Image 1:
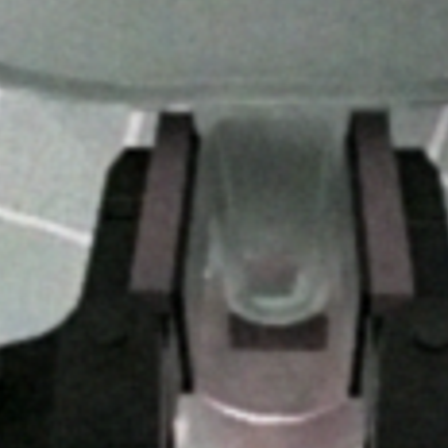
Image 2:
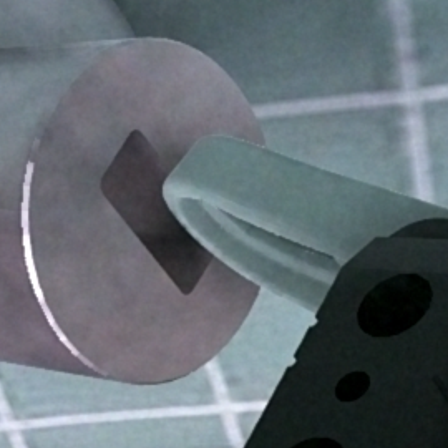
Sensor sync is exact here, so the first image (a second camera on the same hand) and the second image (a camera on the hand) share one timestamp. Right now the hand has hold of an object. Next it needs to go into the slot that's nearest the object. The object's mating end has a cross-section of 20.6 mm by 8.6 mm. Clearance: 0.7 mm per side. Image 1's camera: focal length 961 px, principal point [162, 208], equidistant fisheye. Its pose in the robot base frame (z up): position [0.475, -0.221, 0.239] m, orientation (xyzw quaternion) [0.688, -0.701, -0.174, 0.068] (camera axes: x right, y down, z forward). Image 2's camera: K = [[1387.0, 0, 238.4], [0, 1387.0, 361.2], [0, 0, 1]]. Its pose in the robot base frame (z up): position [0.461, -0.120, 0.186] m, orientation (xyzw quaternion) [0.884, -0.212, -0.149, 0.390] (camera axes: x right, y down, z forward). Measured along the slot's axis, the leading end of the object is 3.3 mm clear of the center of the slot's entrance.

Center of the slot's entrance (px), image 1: [277, 331]
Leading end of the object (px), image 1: [275, 308]
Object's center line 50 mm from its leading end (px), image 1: [272, 189]
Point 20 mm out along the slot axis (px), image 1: [276, 270]
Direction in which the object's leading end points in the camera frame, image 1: [0.11, 0.48, 0.87]
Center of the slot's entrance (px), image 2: [162, 214]
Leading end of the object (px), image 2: [192, 192]
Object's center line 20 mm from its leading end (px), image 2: [290, 230]
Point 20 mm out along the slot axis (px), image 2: [280, 220]
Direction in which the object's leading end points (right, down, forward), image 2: [-0.59, -0.31, 0.74]
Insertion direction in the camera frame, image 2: [-0.73, -0.11, 0.67]
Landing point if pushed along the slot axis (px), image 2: [174, 191]
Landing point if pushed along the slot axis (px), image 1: [275, 318]
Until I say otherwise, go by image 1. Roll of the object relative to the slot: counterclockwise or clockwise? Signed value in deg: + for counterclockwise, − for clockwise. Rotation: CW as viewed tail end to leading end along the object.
1
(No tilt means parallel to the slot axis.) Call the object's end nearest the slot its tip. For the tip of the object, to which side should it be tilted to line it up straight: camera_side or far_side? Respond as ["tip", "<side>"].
["tip", "camera_side"]
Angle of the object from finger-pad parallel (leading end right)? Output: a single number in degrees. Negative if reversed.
0
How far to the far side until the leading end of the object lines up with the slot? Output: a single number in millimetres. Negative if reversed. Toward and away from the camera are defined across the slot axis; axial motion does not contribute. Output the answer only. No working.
-4
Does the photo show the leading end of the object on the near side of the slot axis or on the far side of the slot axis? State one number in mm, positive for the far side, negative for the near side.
4
